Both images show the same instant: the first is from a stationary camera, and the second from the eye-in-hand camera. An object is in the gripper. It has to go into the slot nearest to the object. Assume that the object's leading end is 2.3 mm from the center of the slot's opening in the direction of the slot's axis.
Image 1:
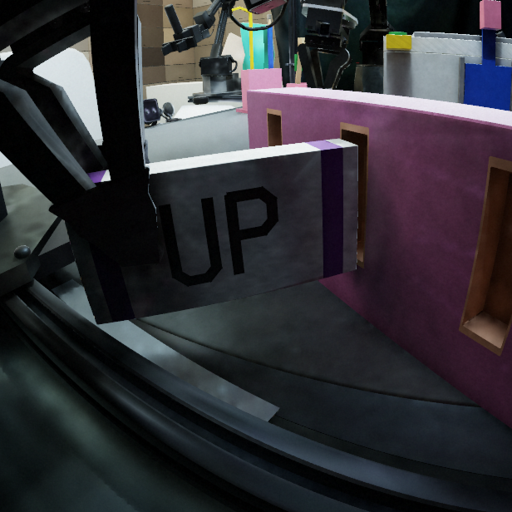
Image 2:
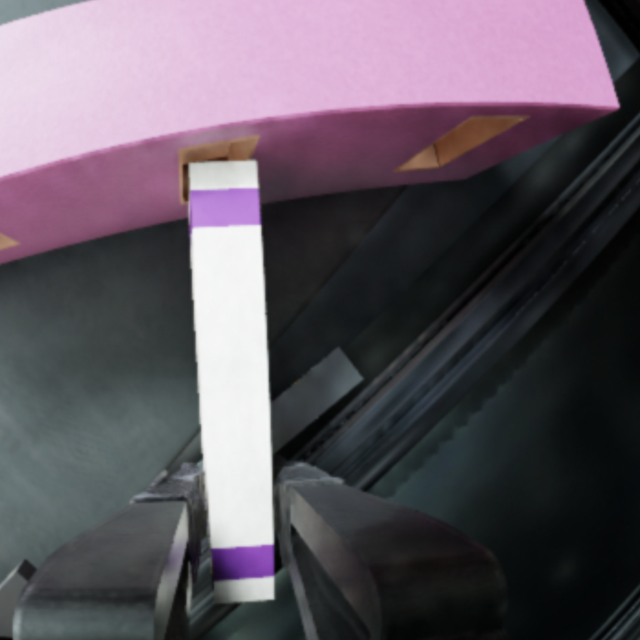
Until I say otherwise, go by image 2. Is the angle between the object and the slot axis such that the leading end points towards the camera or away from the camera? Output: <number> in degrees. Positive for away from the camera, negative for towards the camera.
0

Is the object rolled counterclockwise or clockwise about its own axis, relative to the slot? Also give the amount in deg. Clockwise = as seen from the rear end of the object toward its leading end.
0°

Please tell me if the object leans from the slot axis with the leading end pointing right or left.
Right

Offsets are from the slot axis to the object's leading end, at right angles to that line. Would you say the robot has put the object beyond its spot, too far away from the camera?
Yes

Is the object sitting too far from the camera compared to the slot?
Yes
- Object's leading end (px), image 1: [348, 205]
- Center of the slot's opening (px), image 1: [352, 196]
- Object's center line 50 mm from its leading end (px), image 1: [213, 230]
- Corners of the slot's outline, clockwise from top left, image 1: [341, 128], [367, 134], [362, 262], [340, 247]
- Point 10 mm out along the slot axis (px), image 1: [330, 202]
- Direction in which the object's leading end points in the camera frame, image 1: [0.93, -0.15, 0.33]
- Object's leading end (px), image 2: [217, 186]
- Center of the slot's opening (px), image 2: [213, 175]
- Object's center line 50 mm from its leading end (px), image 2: [228, 387]
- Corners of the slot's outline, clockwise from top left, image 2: [182, 151], [255, 138], [235, 192], [183, 202]
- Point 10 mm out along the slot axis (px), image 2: [222, 214]
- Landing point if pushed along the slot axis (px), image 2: [215, 177]
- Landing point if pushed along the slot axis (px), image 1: [353, 204]

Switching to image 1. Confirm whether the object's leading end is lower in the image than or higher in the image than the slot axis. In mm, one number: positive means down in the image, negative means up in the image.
2.7
